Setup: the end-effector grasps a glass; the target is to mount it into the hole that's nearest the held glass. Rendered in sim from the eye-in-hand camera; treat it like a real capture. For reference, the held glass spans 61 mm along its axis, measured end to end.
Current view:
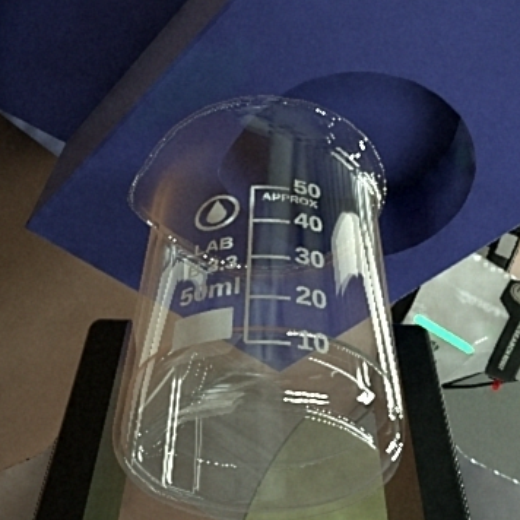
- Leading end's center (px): [257, 191]
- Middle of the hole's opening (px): [345, 175]
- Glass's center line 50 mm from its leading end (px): [248, 407]
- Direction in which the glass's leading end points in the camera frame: [-0.02, -0.71, 0.70]
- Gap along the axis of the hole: 3.9 mm
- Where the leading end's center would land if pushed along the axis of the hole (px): [258, 179]
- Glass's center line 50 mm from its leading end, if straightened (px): [230, 400]
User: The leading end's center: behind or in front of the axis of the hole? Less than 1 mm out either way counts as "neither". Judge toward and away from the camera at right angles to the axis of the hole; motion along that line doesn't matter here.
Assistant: Behind
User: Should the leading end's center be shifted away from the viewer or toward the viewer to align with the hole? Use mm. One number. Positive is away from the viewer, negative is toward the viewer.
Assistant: -2.5
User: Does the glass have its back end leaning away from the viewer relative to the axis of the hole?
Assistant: Yes
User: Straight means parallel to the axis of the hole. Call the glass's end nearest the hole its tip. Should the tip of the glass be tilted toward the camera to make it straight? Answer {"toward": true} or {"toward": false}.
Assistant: {"toward": false}
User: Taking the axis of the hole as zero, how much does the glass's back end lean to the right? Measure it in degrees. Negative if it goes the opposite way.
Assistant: 3
